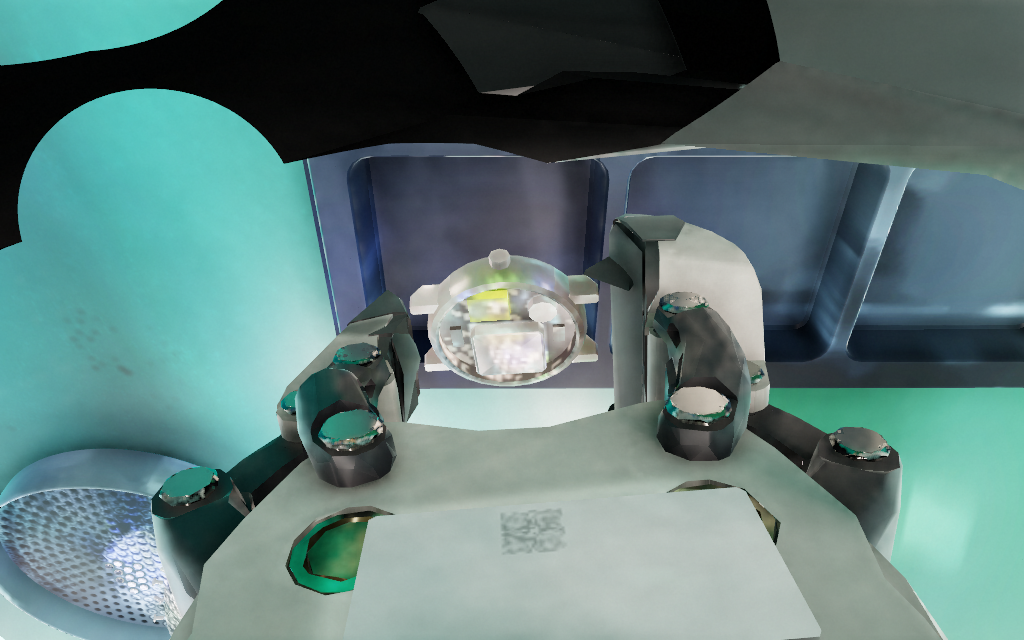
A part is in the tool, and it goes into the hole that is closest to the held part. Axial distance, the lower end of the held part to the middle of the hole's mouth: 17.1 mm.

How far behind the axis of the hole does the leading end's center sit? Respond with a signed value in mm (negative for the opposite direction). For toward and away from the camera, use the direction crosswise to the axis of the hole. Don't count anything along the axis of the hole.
-0.5
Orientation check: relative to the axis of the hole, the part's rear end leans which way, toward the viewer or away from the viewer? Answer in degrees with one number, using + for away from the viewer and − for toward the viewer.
8
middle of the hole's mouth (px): [481, 269]
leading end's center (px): [507, 308]
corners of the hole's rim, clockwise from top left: [345, 157], [609, 156], [591, 361], [376, 361]
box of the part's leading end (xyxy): [432, 251, 582, 357]
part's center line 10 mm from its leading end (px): [507, 339]
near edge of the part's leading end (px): [510, 251]
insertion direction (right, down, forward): [0.00, -0.61, 0.79]
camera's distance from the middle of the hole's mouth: 18.7 cm
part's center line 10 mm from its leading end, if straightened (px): [507, 334]
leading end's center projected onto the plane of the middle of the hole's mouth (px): [507, 269]
